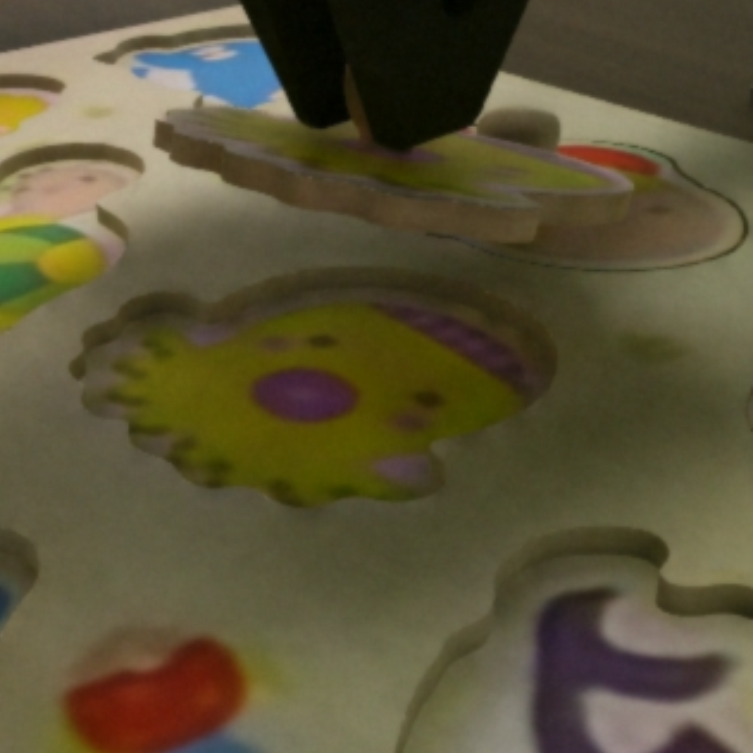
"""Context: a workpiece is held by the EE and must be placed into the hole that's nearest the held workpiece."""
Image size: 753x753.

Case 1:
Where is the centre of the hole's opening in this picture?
(303, 366)

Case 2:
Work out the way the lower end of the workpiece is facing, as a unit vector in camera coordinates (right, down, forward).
[-0.12, 0.94, 0.33]

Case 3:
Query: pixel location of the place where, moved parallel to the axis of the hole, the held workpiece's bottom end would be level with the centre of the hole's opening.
(383, 314)

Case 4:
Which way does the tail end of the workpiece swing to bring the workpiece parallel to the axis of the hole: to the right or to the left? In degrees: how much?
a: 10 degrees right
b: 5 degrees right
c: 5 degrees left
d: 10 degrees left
d

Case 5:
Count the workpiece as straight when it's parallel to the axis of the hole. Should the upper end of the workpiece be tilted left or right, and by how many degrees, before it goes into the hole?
Left, 10 degrees

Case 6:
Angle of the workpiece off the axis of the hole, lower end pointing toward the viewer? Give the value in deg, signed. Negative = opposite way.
+10

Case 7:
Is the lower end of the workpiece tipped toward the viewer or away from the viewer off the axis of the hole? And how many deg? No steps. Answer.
Toward, 10 degrees

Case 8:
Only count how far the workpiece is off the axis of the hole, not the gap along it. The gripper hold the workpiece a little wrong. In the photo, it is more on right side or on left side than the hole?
Right side

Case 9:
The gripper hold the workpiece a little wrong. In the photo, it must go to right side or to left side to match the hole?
Left side

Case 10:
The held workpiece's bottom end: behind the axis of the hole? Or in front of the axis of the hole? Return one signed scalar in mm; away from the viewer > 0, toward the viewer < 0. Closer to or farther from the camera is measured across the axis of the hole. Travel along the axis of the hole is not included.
+13.9

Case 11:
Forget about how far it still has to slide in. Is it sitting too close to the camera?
No

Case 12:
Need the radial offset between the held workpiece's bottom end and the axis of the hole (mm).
17.1 mm
